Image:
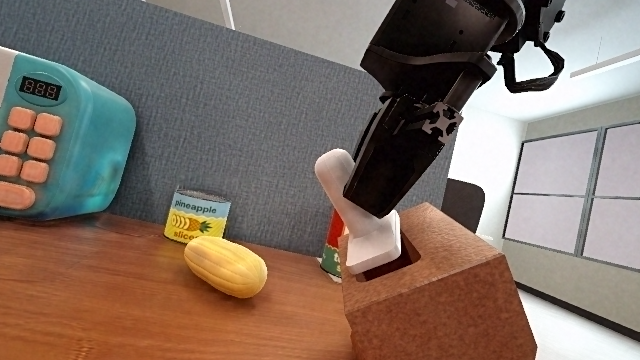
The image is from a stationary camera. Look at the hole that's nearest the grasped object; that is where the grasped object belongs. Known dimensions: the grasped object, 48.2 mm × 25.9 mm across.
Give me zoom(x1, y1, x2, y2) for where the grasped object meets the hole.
zoom(250, 110, 450, 310)
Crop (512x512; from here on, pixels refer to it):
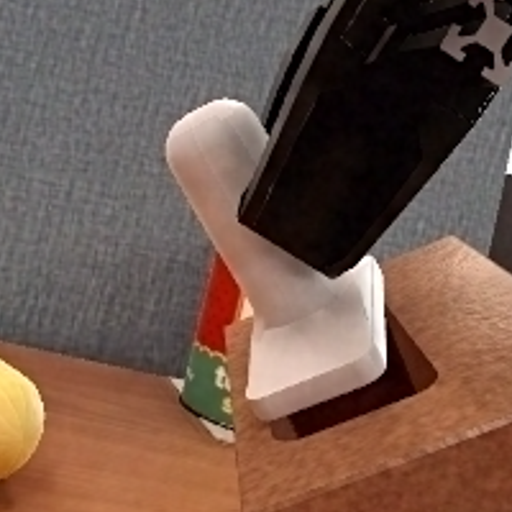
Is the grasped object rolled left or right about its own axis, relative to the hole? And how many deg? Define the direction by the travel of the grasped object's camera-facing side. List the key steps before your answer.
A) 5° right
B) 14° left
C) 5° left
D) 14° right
Across its leading end, its midline runs from (272, 362) to (386, 315)
Matched to the hole, that would run from (271, 369) to (384, 309)
So it's rolled about 14° left
=> B
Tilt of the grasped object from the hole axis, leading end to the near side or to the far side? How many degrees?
near side, 1°
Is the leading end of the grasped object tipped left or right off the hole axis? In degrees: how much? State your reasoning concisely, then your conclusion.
Leading end at (327, 339)
50 mm back along its center line: (204, 127)
If it were straight, that would be at (231, 114)
The difference has a component of 30.4 px left
At about 5.13 px/mm, that's 30.4 / 5.13 = 5.9 mm
Its tail end leans asin(5.9 / 50) = 7° that way, so its leading end points right
=> right, 7°
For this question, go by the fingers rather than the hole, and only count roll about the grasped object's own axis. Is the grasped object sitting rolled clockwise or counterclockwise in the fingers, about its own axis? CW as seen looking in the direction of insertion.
clockwise
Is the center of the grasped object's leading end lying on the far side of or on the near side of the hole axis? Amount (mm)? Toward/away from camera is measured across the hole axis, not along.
far side, 0.6 mm
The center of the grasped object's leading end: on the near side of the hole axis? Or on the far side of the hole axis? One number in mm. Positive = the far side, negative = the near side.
0.6
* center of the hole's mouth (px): (330, 353)
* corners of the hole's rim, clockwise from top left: (251, 332), (370, 285), (446, 382), (274, 449)
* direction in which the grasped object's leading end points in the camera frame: [0.50, 0.86, 0.11]
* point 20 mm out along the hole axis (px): (293, 265)
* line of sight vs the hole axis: 65°
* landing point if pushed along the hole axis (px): (332, 351)
